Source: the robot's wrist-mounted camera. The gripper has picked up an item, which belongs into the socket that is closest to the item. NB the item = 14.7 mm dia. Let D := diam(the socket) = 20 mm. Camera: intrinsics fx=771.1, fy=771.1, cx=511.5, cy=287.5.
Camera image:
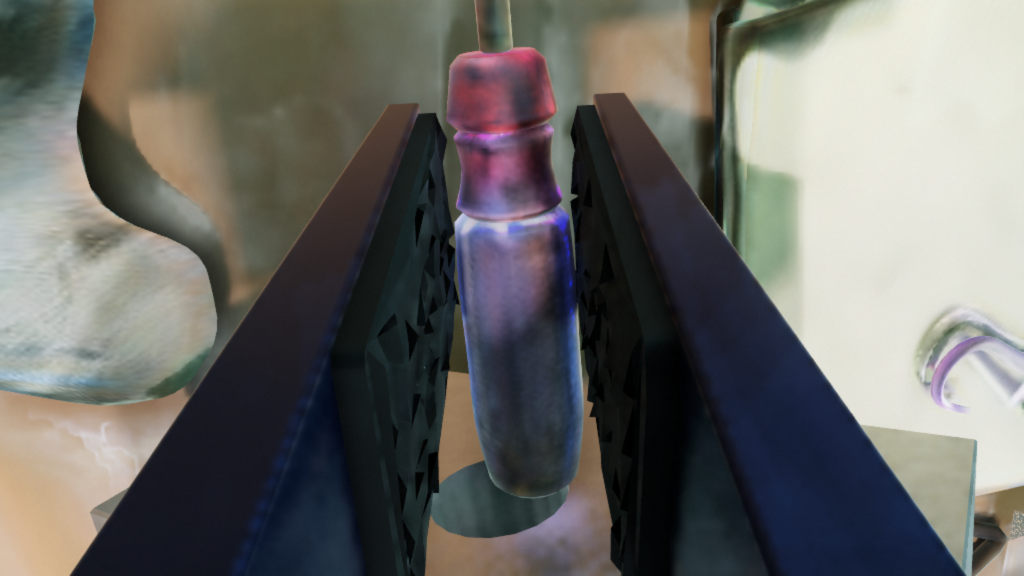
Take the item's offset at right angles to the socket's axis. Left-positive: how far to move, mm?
5.4 mm
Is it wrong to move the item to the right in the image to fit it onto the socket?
Yes
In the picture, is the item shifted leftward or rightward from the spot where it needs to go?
It's shifted rightward.
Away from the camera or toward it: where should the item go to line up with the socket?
Away from it
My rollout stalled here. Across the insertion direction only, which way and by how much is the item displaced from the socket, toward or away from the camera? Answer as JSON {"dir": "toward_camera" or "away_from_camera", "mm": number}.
{"dir": "toward_camera", "mm": 2.0}
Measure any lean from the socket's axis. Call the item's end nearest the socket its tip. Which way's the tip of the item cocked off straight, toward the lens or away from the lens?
Away
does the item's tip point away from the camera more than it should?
yes
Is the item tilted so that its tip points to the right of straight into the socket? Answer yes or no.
no
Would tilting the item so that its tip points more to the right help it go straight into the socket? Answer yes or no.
yes
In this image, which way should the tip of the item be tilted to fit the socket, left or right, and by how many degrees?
Right, 3.0 degrees
